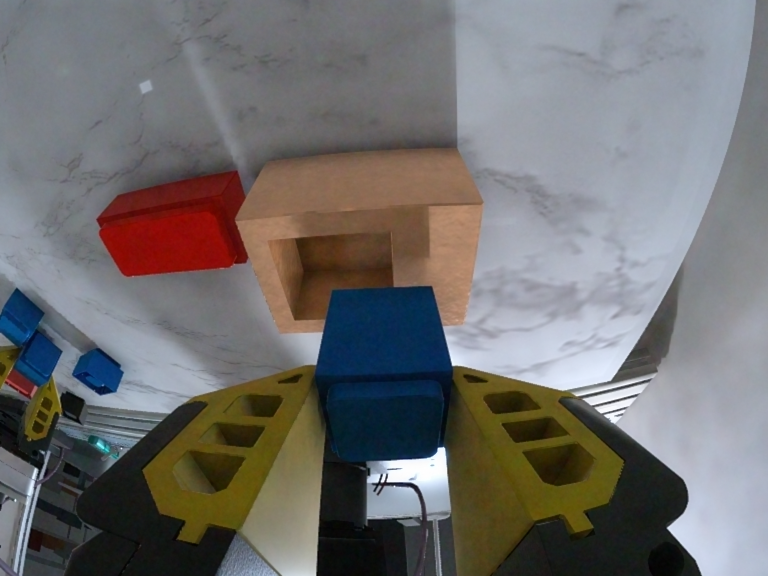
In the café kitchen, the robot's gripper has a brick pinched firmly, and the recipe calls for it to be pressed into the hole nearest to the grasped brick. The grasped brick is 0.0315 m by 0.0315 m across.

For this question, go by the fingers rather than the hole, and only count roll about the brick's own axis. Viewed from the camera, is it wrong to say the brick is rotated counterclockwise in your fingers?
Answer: No
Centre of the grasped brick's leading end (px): (383, 328)
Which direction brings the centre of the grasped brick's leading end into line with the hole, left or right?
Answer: Left
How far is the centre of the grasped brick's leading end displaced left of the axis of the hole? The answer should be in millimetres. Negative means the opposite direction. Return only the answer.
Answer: -15.9
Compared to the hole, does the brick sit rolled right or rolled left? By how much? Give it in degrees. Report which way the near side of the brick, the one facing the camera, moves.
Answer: Right, 1 degree
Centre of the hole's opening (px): (336, 281)
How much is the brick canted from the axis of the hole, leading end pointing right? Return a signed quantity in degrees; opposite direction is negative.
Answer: +1
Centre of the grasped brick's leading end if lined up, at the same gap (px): (334, 297)
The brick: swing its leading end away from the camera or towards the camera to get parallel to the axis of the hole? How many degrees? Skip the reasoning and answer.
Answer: Towards, 15 degrees
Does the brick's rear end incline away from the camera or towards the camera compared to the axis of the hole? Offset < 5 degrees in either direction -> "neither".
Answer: Towards
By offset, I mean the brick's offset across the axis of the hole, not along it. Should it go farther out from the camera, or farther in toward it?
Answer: Farther in toward the camera, 14.1 mm.
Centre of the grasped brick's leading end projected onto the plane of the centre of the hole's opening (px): (383, 312)
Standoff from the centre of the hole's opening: 7.1 mm
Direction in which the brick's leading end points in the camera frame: [-0.01, -0.50, 0.86]
